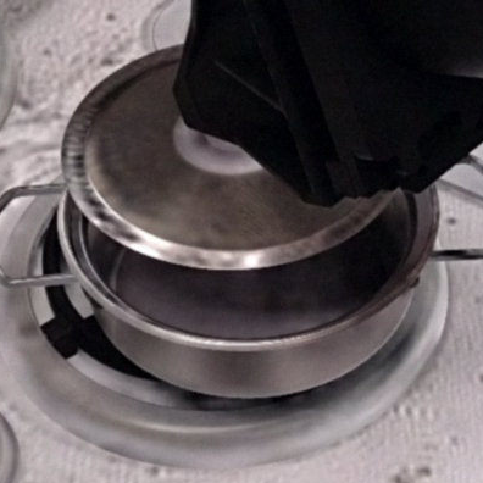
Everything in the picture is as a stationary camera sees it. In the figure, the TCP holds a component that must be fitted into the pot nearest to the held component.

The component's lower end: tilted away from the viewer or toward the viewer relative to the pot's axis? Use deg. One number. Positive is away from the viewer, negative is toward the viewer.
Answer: 0

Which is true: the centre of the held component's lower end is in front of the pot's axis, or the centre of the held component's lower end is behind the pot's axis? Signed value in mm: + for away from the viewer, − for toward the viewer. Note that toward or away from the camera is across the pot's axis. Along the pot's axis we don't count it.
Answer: +20

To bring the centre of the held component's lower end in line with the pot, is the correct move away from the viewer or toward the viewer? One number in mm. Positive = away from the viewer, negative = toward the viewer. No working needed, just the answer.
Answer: -20
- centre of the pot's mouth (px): (248, 203)
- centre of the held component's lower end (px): (233, 146)
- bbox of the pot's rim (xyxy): [66, 85, 431, 340]
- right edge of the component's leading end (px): (406, 140)
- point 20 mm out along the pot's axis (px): (246, 147)
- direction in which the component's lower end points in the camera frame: [0.02, 0.68, 0.73]
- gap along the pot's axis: 2 mm
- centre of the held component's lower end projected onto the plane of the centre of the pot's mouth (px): (234, 152)
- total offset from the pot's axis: 21 mm
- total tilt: 1 degree
